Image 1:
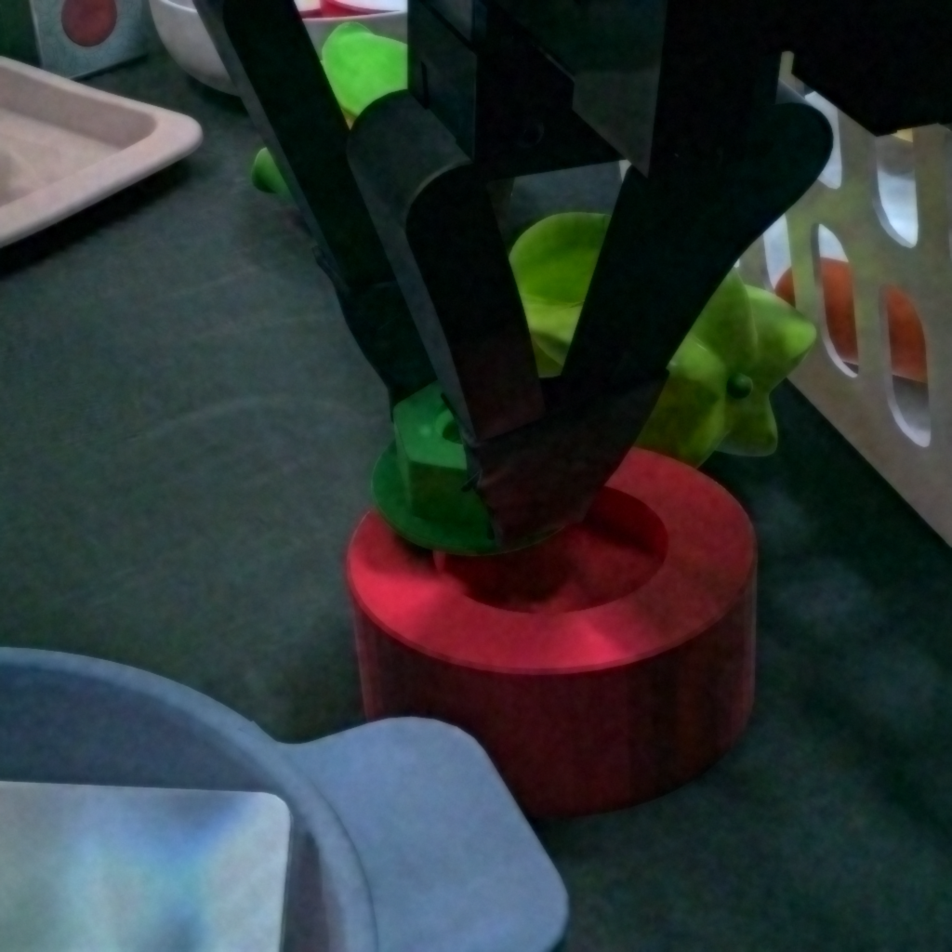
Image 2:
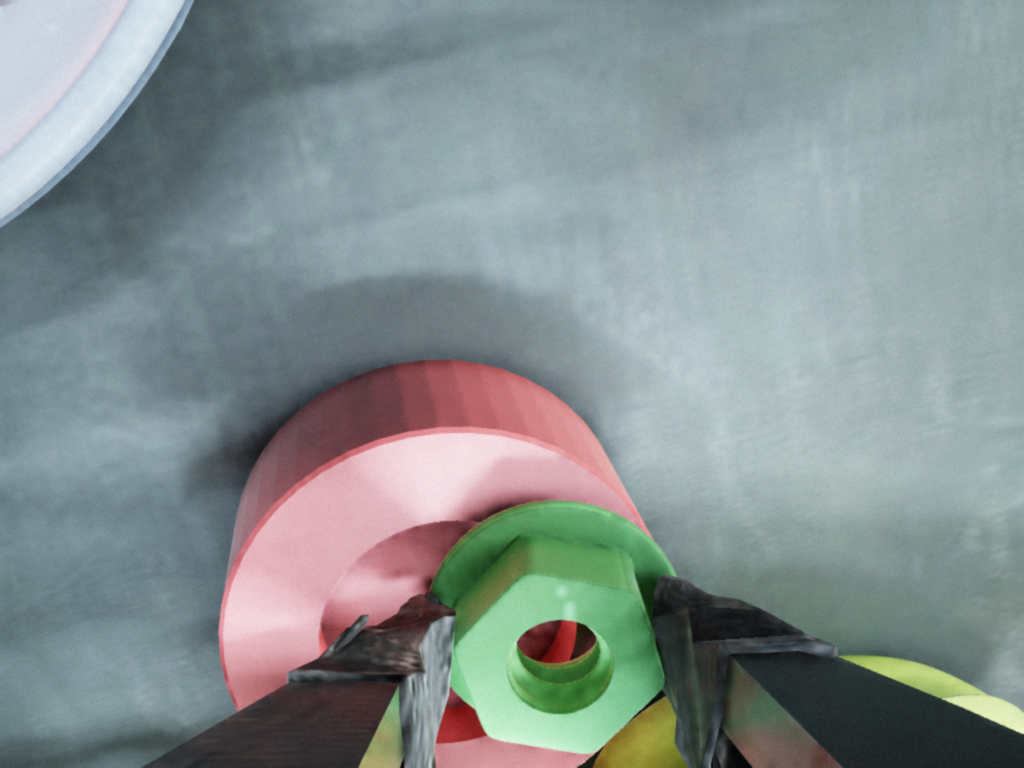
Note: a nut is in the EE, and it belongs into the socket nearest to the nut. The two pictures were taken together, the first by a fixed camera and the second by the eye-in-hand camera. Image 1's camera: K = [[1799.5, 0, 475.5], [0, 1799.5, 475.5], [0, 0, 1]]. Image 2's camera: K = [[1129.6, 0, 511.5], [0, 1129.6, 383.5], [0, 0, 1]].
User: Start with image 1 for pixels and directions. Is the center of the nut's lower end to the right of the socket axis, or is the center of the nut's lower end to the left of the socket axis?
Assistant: Left
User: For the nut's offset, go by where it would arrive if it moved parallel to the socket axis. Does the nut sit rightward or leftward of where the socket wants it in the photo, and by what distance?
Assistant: Leftward, 10 mm
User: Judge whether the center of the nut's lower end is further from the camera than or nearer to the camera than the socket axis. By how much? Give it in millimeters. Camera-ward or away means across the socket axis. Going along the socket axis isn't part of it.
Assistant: 11 mm further
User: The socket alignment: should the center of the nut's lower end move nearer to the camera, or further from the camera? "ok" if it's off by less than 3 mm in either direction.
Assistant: Nearer
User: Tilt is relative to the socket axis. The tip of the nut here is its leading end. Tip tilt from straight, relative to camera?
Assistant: 8° away from the camera.
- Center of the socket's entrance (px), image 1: (550, 543)
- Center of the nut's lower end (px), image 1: (481, 484)
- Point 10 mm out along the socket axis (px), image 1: (547, 487)
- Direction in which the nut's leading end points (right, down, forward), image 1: [0.07, 0.76, 0.64]
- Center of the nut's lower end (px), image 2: (554, 615)
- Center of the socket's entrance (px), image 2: (449, 636)
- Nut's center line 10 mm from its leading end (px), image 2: (558, 654)
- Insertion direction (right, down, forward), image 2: [-0.15, -0.35, 0.93]
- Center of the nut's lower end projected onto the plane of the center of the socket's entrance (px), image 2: (548, 597)
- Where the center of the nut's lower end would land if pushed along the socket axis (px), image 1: (483, 508)
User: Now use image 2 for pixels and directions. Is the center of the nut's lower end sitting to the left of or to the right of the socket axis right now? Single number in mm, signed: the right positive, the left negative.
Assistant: +14
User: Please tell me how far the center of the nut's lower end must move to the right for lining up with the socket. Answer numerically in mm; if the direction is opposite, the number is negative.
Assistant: -14
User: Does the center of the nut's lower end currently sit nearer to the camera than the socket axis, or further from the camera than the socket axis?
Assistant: Nearer
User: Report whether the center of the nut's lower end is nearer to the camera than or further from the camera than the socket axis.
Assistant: Nearer
